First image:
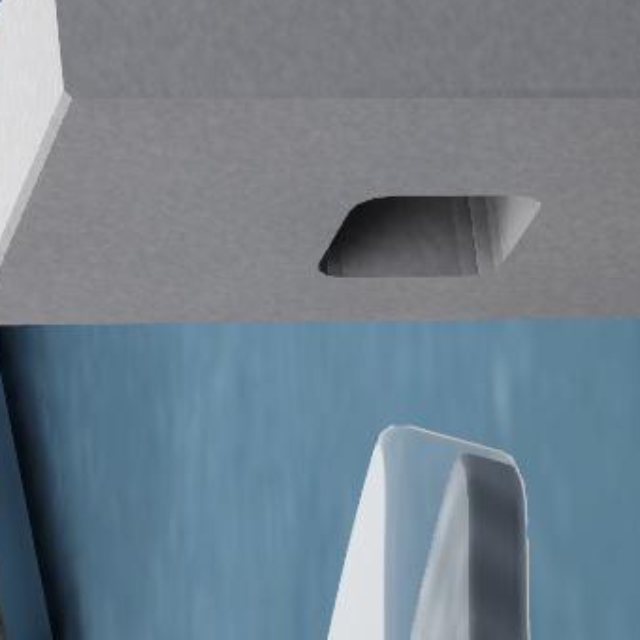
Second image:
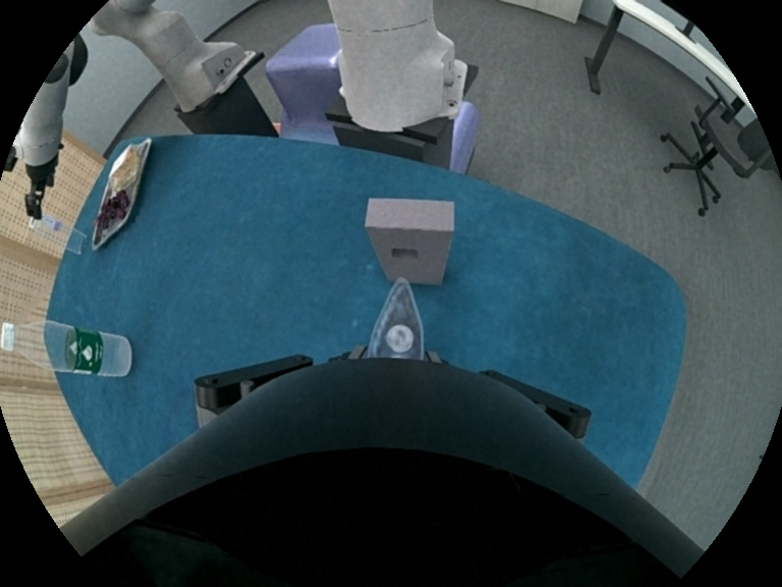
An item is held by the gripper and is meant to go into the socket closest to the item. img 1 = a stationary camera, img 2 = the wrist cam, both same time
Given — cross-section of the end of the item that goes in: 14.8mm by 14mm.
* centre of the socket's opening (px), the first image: (427, 237)
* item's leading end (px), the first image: (450, 435)
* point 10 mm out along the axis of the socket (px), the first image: (440, 333)
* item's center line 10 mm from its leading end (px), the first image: (437, 531)
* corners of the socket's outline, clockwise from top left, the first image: (358, 196), (548, 195), (494, 276), (310, 277)
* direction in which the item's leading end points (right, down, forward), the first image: [0.16, -0.87, 0.46]
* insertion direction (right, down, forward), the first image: [-0.08, -0.92, 0.39]
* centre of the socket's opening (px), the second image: (404, 253)
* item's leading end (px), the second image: (401, 280)
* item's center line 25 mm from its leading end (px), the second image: (399, 312)
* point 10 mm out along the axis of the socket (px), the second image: (403, 266)
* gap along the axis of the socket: 20 mm
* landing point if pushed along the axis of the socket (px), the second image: (404, 253)
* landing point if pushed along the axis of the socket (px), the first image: (424, 237)
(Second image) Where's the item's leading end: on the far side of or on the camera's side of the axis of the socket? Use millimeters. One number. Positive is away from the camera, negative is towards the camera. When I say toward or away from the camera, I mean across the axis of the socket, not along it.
0
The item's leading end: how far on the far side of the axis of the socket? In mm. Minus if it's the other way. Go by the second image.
0
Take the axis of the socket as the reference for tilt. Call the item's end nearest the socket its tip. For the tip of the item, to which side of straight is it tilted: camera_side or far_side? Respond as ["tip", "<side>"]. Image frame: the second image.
["tip", "far_side"]
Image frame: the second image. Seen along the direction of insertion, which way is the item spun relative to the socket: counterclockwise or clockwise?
It's spun clockwise.
